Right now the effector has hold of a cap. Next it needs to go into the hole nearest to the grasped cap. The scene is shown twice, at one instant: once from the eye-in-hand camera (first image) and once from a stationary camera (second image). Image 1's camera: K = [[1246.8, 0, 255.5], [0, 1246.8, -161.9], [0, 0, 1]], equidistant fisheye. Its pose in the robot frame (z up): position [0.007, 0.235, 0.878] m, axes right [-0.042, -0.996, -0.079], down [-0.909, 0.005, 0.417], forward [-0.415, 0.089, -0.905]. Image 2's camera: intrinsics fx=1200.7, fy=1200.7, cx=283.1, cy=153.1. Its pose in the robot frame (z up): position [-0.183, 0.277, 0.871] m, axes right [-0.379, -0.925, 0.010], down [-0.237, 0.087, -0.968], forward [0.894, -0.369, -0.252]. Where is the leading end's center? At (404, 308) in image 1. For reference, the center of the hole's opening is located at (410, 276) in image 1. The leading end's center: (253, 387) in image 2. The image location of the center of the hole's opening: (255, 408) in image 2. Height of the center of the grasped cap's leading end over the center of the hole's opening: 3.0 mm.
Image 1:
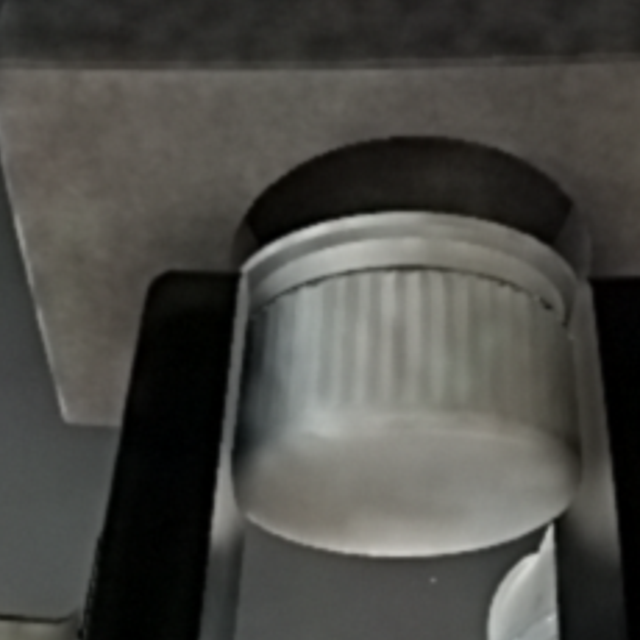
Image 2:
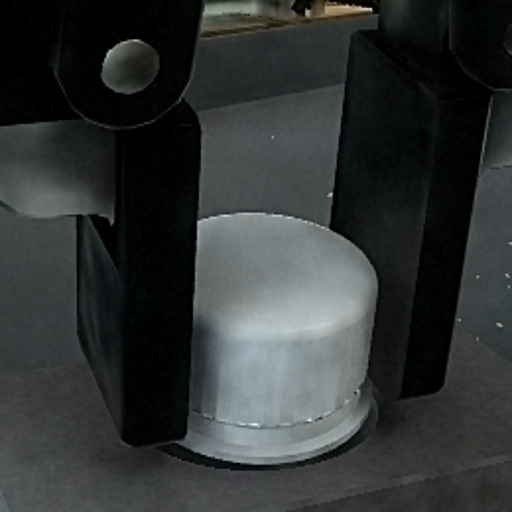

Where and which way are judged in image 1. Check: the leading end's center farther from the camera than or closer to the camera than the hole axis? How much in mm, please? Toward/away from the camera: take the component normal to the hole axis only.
0.6 mm farther
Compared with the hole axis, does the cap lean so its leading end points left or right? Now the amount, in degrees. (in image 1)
1.1° right
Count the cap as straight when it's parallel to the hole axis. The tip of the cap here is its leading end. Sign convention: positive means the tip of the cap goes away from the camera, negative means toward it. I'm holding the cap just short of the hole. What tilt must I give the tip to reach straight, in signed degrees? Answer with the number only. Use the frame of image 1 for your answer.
12.3
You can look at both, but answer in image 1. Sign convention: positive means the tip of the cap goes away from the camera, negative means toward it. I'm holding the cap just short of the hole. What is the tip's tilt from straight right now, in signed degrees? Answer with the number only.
-12.3
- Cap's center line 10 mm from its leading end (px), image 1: (403, 422)
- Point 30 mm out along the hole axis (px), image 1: (415, 602)
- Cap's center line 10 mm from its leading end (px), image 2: (259, 314)
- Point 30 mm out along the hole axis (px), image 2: (256, 159)
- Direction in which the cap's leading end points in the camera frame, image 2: [-0.08, 0.89, 0.44]
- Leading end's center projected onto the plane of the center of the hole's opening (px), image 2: (253, 411)
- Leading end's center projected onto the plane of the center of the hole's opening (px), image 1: (403, 281)
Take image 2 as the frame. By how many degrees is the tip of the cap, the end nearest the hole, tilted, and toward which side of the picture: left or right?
3.9° to the left
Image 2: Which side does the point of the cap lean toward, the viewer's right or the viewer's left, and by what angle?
The viewer's left, 3.9°
